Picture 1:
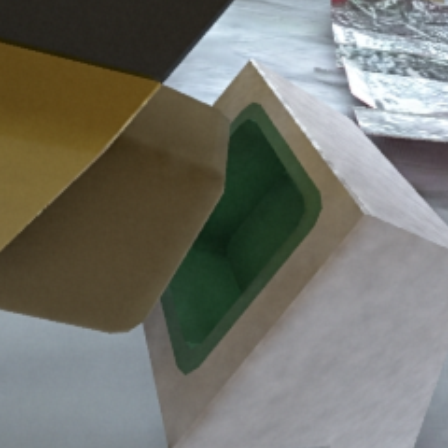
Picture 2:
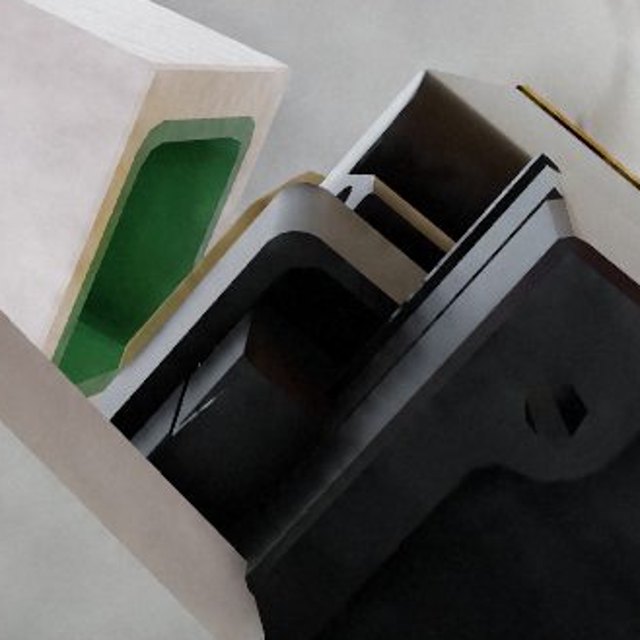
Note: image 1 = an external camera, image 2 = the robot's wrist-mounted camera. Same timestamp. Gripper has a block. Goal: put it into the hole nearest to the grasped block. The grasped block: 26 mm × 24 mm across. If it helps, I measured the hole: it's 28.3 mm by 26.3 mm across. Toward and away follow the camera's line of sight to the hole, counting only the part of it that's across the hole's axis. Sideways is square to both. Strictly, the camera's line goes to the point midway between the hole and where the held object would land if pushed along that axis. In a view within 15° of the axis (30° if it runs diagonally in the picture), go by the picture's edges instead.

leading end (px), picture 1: x=194, y=213
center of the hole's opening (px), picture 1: x=223, y=220
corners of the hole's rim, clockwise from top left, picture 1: x=250, y=112, x=311, y=209, x=189, y=358, x=153, y=229
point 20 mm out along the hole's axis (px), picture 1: x=87, y=177
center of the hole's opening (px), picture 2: x=153, y=256
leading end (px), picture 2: x=212, y=258
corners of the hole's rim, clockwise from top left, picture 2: x=150, y=143, x=246, y=135, x=155, y=354, x=46, y=395
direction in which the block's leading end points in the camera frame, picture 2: [-0.73, -0.66, 0.19]
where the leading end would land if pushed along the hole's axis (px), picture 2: x=159, y=229
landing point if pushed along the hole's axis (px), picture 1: x=235, y=226

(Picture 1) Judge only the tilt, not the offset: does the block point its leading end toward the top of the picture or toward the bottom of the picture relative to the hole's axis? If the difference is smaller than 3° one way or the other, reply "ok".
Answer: ok

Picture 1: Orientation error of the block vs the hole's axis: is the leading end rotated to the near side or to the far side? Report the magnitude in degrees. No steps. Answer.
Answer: 21° to the near side

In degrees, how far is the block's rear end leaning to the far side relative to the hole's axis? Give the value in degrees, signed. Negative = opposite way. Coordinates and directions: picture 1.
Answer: 21

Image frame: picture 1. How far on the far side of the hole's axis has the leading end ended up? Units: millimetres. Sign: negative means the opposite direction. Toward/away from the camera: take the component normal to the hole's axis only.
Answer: -4

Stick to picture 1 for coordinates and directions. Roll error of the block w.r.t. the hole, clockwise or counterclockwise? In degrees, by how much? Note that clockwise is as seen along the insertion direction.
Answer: 0°
